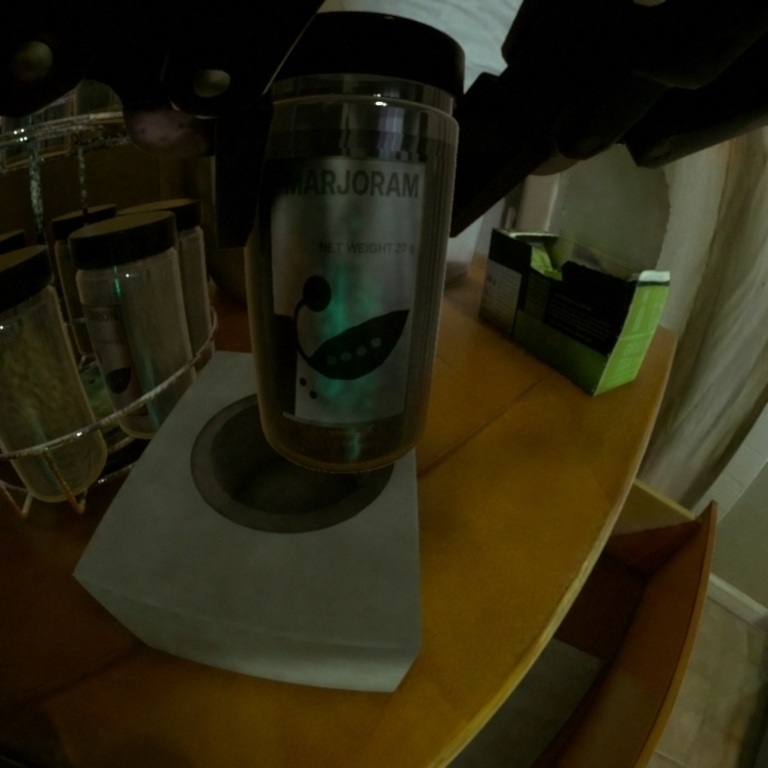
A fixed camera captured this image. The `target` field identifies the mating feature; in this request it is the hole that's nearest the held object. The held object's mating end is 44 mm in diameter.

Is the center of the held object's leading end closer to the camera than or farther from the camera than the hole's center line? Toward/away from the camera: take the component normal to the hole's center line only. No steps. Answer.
farther

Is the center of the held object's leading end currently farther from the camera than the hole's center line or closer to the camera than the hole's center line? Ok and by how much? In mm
farther, 0.7 mm

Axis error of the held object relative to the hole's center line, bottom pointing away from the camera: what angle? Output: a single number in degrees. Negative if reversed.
-3.8

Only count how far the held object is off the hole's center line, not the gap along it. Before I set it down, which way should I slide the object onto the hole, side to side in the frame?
Left

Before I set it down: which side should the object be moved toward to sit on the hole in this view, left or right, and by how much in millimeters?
Left, 14.7 millimeters

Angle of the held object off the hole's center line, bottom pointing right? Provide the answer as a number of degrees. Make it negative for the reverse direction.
1.4
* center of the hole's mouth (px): [291, 446]
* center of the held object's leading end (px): [343, 421]
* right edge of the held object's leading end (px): [421, 417]
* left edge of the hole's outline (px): [210, 446]
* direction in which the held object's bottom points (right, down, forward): [-0.06, 0.87, 0.50]
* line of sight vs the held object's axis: 54.3 deg
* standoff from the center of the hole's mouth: 8.4 mm
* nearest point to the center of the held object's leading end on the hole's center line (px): [289, 423]
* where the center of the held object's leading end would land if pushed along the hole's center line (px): [343, 443]
